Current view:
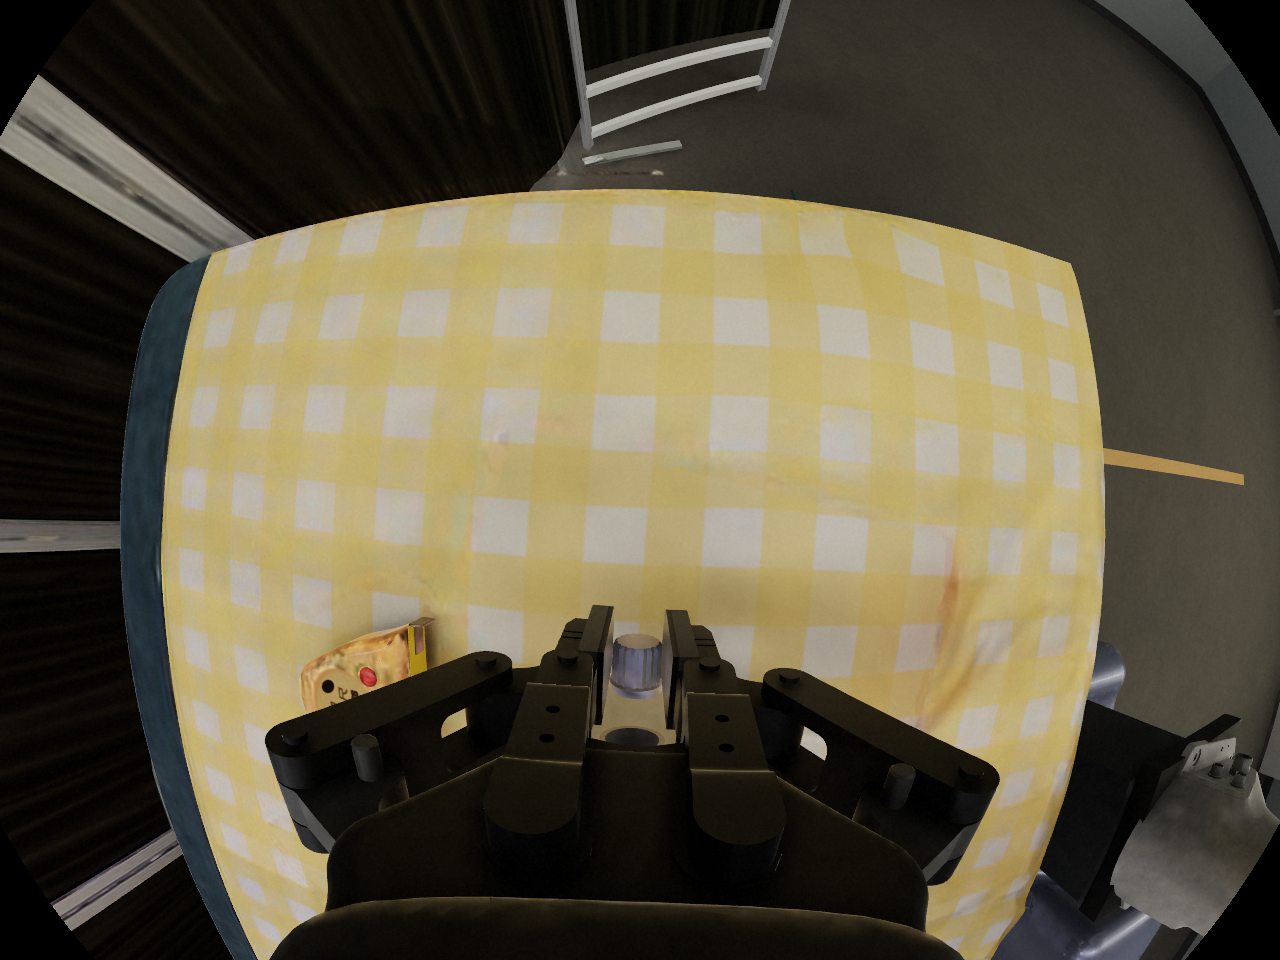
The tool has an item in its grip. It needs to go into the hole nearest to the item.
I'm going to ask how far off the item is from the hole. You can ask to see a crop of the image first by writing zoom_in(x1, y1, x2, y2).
zoom_in(560, 600, 750, 790)
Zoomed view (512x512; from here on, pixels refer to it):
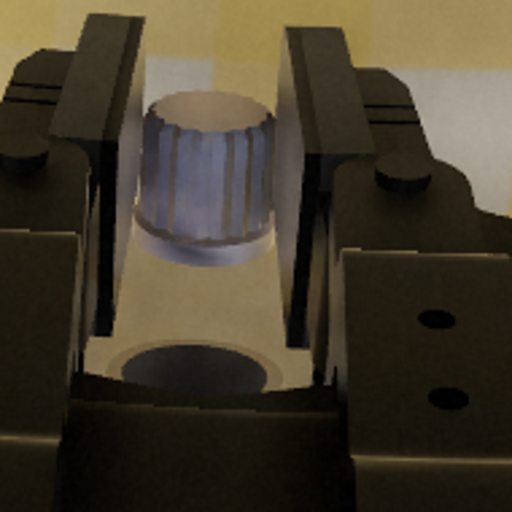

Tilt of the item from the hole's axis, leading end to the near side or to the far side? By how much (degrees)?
6° to the far side

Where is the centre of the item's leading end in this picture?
x=203, y=234

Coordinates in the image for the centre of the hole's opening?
x=194, y=374

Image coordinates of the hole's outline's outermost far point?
x=196, y=344

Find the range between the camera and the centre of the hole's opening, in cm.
17.3 cm

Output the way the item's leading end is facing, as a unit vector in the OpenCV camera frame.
[-0.05, 1.00, 0.05]

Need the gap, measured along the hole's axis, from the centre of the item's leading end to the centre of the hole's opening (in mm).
19.4

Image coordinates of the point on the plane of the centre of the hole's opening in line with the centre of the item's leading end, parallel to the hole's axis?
x=197, y=375

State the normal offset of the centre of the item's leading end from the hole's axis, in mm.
0.5

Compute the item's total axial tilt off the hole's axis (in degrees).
6
